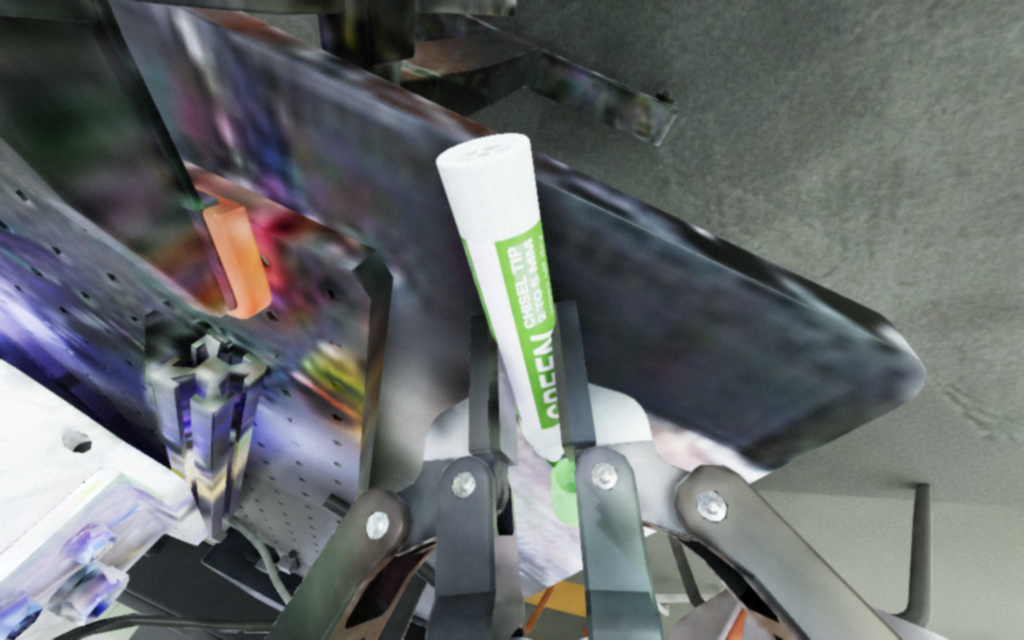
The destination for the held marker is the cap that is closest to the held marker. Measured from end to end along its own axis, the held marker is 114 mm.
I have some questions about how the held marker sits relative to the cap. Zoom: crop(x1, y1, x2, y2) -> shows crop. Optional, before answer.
crop(480, 390, 620, 530)
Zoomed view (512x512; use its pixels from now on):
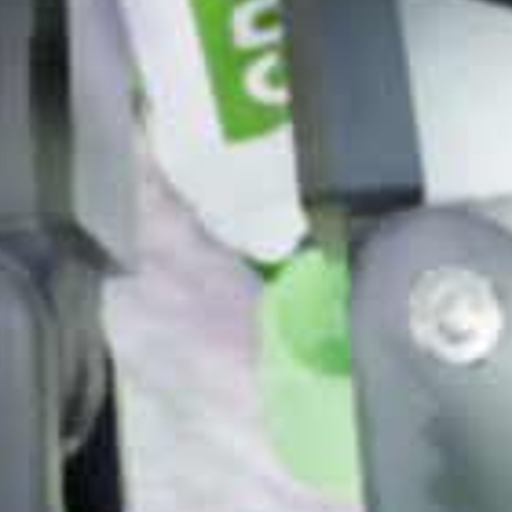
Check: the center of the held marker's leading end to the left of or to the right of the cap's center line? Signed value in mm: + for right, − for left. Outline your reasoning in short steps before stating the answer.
Leading end at (270, 262), cap at (337, 316)
Gap along the axis ≈ 10.0 mm
Pushed straight in, it lands at (275, 314)
Its miss has a component of 62.6 px left
Scale that way ≈ 9.29 px/mm
Offset = 62.6 / 9.29 = 6.7 mm
=> -6.7
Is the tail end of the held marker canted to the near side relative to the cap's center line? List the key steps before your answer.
Leading end at (270, 262)
30 mm back along its center line: (228, 88)
If it were straight, that would be at (253, 78)
The difference has a component of 8.4 px to the near side
At about 8.88 px/mm, that's 8.4 / 8.88 = 0.9 mm
Its tail end leans asin(0.9 / 30) = 2° that way, so its leading end points to the far side
=> Yes
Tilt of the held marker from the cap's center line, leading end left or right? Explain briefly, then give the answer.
Leading end at (270, 262)
30 mm back along its center line: (228, 88)
If it were straight, that would be at (253, 78)
The difference has a component of 25.2 px left
At about 11.02 px/mm, that's 25.2 / 11.02 = 2.3 mm
Its tail end leans asin(2.3 / 30) = 4° that way, so its leading end points right
=> Right
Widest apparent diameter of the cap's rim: 127 px
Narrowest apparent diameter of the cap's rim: 115 px
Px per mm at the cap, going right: 9.3
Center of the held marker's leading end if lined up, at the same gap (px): (335, 264)
